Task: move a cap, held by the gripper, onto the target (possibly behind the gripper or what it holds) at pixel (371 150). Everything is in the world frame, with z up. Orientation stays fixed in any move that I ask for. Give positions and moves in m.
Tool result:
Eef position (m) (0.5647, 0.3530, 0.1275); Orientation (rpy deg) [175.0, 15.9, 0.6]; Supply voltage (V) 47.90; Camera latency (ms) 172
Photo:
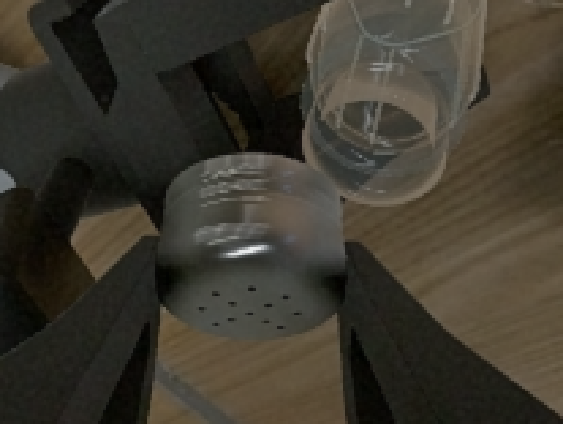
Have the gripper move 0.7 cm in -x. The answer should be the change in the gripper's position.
(-0.0070, 0.0000, 0.0000)
